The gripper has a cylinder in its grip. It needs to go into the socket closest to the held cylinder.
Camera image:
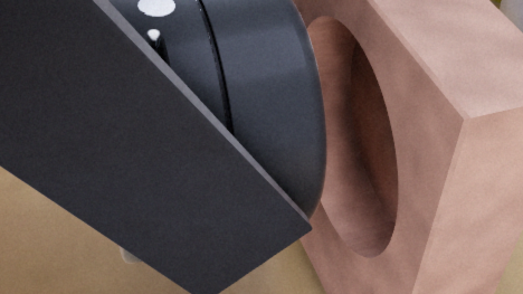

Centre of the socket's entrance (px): (340, 140)
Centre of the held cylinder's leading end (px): (287, 105)
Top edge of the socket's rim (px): (315, 18)
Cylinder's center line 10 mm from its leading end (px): (244, 111)
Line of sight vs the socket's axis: 69 degrees
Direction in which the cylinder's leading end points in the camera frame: [0.93, -0.17, 0.32]
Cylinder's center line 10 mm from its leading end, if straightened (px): (244, 113)
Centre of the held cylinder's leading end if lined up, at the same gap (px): (297, 149)
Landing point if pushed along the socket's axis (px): (331, 96)
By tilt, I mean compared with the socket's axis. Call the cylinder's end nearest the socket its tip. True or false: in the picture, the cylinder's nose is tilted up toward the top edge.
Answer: False
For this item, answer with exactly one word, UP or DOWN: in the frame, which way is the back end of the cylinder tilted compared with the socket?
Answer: UP
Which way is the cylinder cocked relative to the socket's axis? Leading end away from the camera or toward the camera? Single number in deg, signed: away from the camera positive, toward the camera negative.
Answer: 0
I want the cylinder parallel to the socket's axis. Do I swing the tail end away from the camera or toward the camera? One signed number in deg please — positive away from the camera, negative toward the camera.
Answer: 0
